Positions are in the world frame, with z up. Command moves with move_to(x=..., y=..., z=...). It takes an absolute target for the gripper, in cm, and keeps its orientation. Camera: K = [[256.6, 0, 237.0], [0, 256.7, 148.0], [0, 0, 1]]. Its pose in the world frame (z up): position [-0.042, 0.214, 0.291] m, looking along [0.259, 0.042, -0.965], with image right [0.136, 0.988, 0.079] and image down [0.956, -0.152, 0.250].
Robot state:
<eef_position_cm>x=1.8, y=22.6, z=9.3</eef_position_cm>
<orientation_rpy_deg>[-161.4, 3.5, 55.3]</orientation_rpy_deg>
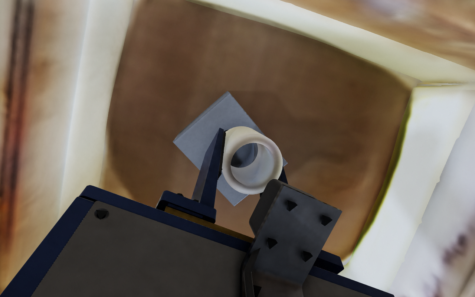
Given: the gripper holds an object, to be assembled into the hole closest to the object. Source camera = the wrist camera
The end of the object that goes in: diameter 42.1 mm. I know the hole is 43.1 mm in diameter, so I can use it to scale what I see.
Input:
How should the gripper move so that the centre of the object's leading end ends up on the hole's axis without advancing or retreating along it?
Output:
move_to(x=2.4, y=22.0, z=9.3)
